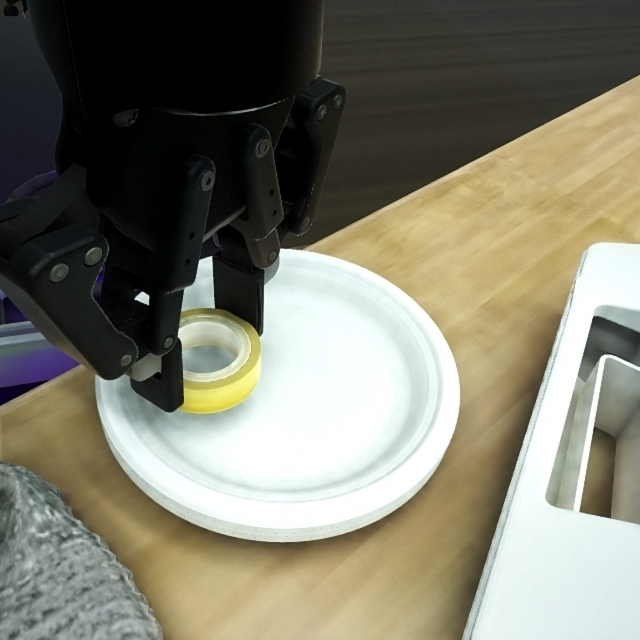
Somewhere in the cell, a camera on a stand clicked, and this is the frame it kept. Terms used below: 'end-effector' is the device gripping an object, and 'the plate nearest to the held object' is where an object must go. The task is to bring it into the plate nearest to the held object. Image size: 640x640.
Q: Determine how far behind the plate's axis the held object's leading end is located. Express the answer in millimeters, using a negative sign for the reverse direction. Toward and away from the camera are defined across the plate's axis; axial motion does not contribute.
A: -9.6
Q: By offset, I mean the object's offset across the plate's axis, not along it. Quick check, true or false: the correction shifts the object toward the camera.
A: False
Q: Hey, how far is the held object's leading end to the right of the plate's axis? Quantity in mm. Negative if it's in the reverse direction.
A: -32.2
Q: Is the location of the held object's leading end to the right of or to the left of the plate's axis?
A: left
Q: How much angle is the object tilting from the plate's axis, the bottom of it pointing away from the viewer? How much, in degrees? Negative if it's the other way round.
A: 0
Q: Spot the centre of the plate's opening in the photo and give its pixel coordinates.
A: (283, 357)
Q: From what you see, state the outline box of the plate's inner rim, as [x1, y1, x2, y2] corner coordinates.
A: [115, 254, 443, 501]
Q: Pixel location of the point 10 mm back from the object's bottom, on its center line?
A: (204, 354)
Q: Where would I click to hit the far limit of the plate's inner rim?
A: (280, 254)
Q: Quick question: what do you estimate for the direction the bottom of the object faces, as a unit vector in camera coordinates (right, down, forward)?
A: [-0.09, 0.72, 0.69]
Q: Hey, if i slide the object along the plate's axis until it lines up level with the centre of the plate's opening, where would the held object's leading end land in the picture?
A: (205, 372)
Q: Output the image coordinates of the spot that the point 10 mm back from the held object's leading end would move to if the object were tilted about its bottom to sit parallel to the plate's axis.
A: (204, 354)
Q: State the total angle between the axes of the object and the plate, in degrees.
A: 1°
